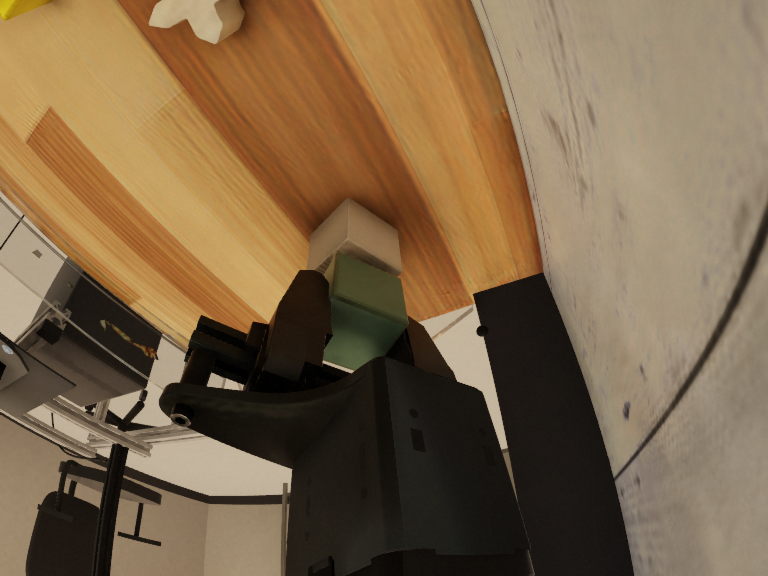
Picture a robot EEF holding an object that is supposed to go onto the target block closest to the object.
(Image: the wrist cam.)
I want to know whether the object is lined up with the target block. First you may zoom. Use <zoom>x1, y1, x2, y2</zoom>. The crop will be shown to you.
<zoom>240, 200, 440, 400</zoom>
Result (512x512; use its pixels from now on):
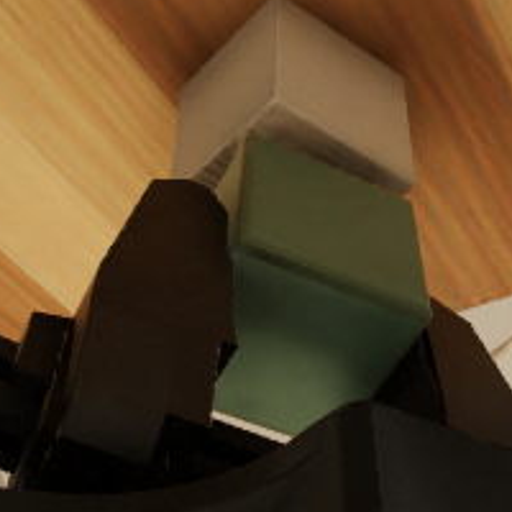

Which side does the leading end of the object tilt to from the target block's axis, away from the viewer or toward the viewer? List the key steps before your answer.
If it were straight, the object would be seen about 49° from end-on
It's seen about 35° from end-on
Its back end leans 49 - 35 = 14° toward the viewer, so its leading end points away from the viewer
Final answer: Away

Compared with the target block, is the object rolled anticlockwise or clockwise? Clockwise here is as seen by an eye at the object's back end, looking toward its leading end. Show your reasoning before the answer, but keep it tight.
Across its leading end, its midline runs from (207, 202) to (370, 267)
Matched to the target block, that would run from (218, 187) to (358, 281)
So it's rolled about 13° anticlockwise
Final answer: Anticlockwise

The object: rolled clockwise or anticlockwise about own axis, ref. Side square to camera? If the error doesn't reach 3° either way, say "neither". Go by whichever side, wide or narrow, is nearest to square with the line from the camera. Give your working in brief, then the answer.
Across its leading end, its midline runs from (207, 202) to (370, 267)
Square to the camera, that would run from (200, 235) to (381, 236)
So it's rolled about 26° clockwise
Final answer: Clockwise

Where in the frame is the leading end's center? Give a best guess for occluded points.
(290, 235)

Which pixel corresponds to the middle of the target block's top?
(290, 195)

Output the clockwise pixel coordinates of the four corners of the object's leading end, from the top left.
(248, 126), (416, 199), (328, 329), (172, 270)

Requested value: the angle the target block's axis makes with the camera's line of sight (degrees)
47

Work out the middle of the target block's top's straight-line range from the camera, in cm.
16.1 cm

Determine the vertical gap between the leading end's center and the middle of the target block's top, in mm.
8.5

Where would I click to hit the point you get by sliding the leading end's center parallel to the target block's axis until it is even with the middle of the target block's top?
(290, 197)

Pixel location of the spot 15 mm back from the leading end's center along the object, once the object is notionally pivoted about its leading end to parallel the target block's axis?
(290, 311)
